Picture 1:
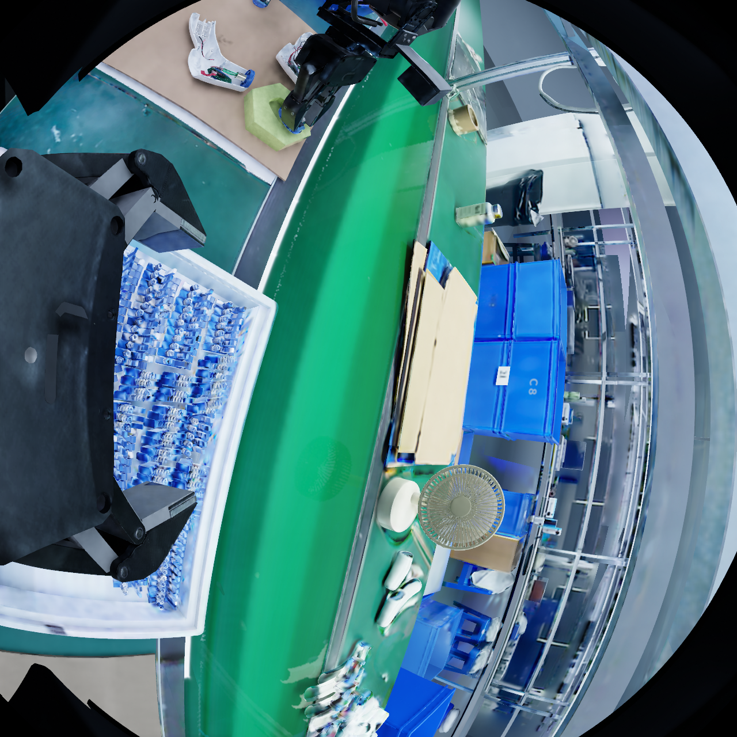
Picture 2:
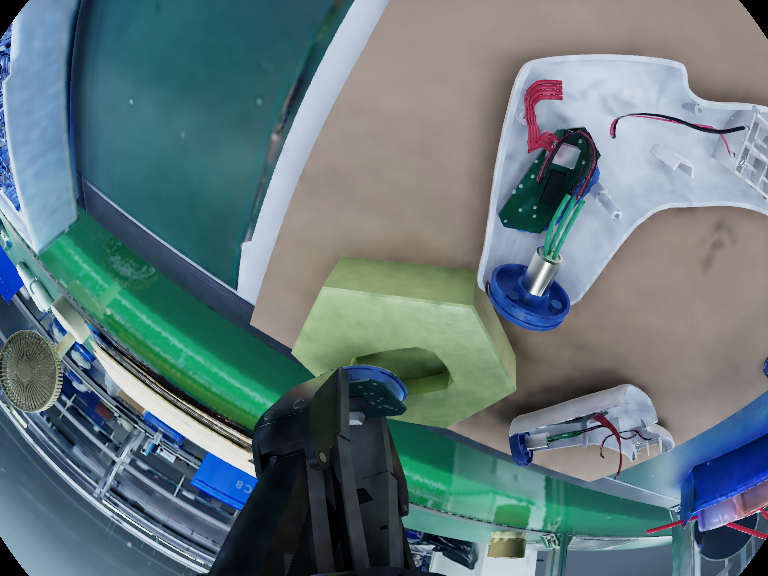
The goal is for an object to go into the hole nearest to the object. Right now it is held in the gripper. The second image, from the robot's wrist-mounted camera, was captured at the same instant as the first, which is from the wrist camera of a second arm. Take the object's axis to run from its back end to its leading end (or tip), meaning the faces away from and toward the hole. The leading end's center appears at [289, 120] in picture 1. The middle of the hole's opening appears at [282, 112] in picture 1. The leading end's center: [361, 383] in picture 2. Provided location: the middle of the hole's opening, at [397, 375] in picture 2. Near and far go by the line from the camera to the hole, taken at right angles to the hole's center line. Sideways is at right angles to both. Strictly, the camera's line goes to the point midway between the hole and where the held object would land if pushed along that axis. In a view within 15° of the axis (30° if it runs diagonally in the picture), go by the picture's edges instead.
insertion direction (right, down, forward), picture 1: [-0.77, -0.03, 0.64]
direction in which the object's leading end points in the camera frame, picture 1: [-0.76, -0.03, 0.65]
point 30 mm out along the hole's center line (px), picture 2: [381, 431]
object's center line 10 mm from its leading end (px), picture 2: [354, 400]
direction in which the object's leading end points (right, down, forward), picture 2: [0.25, -0.61, 0.75]
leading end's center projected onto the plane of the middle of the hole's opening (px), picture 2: [363, 376]
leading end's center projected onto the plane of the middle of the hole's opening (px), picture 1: [287, 122]
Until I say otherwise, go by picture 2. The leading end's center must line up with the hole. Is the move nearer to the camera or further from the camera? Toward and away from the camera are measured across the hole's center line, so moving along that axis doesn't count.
nearer
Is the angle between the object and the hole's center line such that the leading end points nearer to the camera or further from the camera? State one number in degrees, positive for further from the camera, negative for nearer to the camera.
+0.8
